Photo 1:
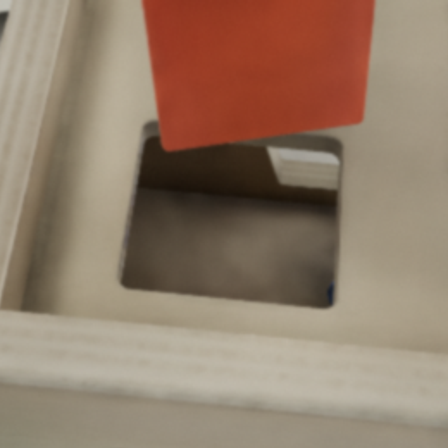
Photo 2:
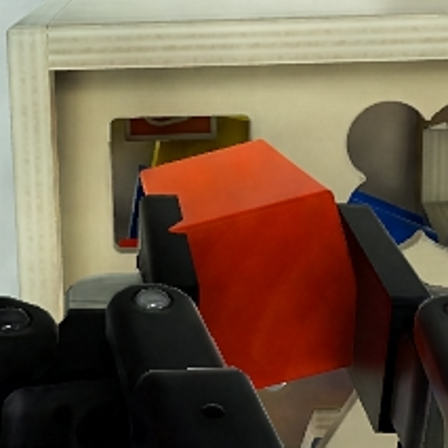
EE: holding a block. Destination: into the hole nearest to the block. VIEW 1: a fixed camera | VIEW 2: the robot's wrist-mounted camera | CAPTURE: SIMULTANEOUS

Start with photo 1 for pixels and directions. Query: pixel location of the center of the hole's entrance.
[235, 209]
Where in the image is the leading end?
[248, 71]
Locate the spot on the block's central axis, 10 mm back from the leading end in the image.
[247, 17]
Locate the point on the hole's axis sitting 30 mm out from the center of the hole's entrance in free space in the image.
[246, 83]
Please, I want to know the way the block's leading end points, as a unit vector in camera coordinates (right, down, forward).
[0.06, 0.56, 0.83]
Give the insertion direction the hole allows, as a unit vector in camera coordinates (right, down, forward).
[-0.03, 0.50, 0.86]
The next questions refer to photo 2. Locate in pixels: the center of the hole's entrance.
[181, 185]
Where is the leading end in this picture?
[217, 215]
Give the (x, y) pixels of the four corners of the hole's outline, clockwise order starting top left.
[109, 117], [251, 114], [251, 251], [113, 253]
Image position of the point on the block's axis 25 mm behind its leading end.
[234, 243]
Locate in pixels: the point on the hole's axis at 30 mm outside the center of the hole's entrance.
[185, 223]
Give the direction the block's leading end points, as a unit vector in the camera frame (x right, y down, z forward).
[0.00, -0.08, 1.00]
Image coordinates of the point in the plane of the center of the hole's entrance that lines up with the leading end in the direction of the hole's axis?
[211, 185]
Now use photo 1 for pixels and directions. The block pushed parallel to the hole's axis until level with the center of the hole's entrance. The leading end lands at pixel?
[239, 174]
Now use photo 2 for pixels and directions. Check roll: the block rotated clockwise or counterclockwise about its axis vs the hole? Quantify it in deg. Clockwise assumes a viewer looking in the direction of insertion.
14 degrees counterclockwise
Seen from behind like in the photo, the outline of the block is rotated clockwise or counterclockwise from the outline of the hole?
counterclockwise
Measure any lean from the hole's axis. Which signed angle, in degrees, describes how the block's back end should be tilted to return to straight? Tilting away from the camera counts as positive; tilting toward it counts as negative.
+5°
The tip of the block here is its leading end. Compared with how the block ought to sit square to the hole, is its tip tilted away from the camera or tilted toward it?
Away from the camera
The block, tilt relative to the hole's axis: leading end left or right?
Left
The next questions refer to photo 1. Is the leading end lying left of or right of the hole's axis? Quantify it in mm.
0.2 mm right
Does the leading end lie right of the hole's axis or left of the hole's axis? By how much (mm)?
0.2 mm right
